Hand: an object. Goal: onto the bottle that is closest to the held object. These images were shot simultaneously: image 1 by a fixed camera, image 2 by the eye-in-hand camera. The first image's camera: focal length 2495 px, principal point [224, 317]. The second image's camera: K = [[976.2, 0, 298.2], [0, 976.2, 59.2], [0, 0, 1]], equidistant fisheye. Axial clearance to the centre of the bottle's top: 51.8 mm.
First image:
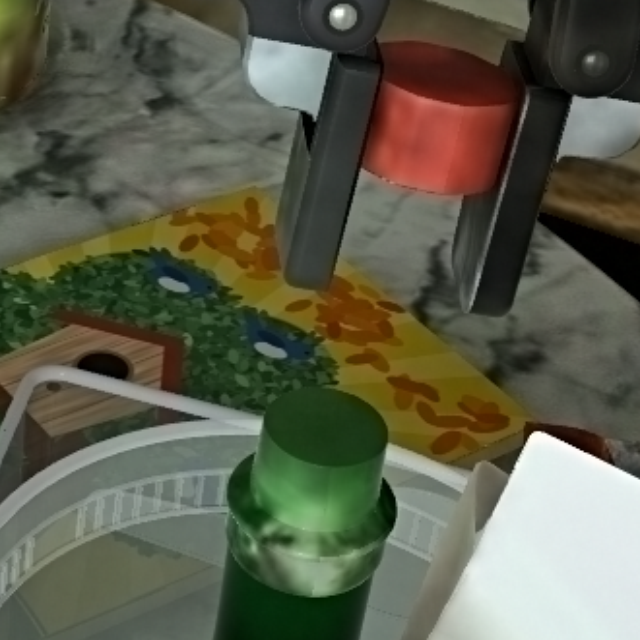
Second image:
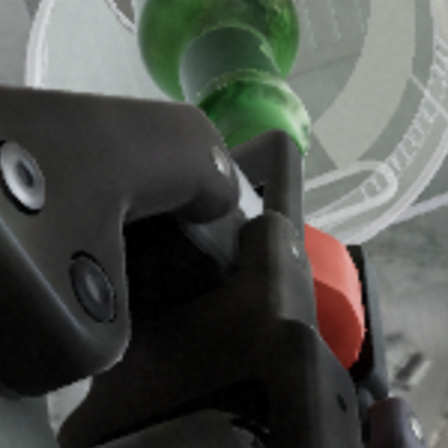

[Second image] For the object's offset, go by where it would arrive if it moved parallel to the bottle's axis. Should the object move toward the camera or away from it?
away
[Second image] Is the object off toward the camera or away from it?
toward
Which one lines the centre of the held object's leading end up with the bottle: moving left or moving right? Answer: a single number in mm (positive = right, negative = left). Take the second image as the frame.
1.9
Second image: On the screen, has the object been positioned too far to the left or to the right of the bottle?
It has been positioned too far to the left.
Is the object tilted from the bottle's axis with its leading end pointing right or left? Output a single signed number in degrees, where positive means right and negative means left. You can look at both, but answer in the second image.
9.7
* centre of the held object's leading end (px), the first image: [420, 160]
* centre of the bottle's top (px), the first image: [326, 426]
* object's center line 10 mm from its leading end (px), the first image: [436, 99]
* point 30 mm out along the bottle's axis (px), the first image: [353, 275]
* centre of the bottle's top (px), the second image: [258, 168]
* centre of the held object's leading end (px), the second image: [284, 282]
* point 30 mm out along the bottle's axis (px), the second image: [282, 241]
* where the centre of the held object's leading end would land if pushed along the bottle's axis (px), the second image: [241, 145]
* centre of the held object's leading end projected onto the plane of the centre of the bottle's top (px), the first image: [367, 428]
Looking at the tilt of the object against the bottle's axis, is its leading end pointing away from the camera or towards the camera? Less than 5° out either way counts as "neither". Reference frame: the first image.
towards
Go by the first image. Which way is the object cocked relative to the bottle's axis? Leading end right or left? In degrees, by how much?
left, 3.5°
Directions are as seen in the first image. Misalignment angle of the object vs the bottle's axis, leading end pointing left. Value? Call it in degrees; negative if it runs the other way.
3.5
